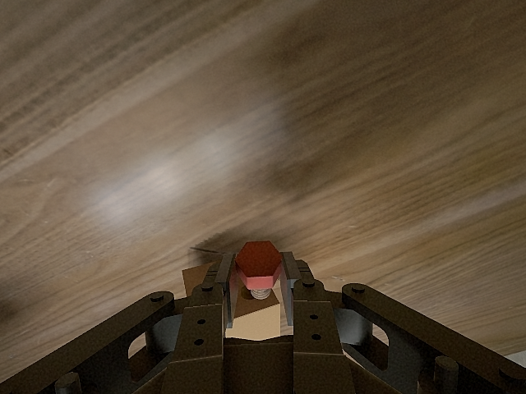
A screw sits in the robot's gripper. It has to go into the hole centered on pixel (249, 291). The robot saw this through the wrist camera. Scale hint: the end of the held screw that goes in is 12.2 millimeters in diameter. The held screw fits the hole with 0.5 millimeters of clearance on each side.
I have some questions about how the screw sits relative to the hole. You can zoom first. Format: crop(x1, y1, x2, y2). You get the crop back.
crop(180, 210, 330, 360)
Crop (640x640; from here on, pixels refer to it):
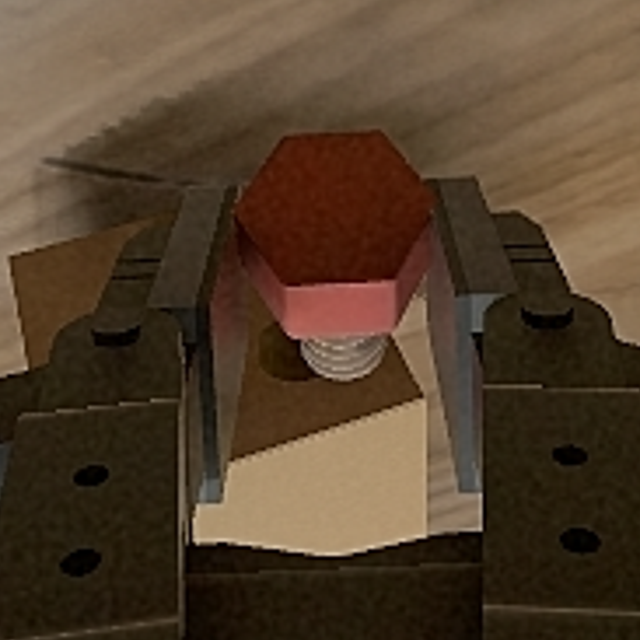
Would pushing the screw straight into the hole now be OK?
Not yet. Tilt the screw's tail end 14 degrees to the far side, pivoting on its leading end. Shift the screw 6.9 mm left and 11.3 mm to the far side. Then push it straight in.
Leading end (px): (344, 341)
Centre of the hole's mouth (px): (297, 347)
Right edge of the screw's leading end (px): (387, 338)
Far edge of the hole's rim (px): (296, 315)
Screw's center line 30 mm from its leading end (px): (336, 221)
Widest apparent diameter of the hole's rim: 86 px
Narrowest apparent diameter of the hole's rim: 66 px
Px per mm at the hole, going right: 6.5
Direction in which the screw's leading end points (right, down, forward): [0.03, 0.72, 0.69]
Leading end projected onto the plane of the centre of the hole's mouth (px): (346, 404)
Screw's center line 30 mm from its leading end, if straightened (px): (337, 175)
